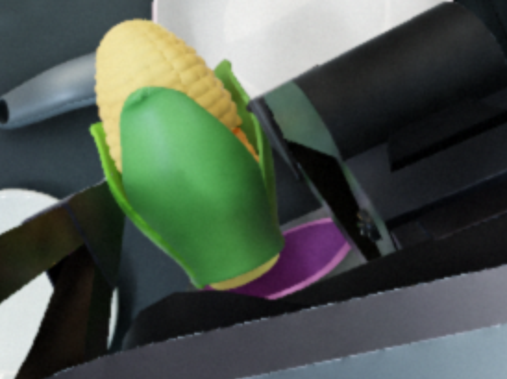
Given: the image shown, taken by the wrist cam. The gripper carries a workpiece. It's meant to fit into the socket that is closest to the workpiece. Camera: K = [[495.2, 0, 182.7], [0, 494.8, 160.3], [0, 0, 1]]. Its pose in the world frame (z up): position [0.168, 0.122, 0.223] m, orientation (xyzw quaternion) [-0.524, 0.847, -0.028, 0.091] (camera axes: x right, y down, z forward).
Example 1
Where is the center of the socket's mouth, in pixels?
x=277, y=260

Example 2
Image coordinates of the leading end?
x=244, y=268

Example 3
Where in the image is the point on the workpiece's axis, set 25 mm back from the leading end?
x=206, y=193

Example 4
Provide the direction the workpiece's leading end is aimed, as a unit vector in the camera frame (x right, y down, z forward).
[0.45, 0.89, 0.11]

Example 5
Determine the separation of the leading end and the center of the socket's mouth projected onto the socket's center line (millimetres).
3.0

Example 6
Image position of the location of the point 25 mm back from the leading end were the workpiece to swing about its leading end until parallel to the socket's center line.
x=206, y=192

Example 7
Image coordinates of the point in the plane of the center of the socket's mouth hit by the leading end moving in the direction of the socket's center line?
x=249, y=277

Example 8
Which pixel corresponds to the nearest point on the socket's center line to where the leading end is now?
x=273, y=251

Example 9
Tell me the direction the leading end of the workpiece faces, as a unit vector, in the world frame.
[-0.96, 0.00, -0.29]

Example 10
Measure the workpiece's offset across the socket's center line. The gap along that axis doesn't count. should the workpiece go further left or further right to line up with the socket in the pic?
further right

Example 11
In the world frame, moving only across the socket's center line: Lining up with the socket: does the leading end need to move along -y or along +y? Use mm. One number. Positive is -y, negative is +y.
+9.7

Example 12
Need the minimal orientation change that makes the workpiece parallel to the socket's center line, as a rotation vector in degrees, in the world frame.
[0, 3, 0]

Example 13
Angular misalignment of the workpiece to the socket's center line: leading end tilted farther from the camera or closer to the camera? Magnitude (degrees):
3° farther

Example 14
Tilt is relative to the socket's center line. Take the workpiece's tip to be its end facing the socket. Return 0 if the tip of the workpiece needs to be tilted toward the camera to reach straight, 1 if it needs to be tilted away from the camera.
0

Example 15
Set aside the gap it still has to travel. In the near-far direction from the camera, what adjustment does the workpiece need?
Move it farther from the camera.

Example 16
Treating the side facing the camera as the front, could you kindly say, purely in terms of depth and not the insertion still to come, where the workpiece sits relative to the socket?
In front of it

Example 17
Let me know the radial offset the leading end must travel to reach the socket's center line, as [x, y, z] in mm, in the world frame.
[0.8, -9.7, -3.0]

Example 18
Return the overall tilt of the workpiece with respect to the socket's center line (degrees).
3
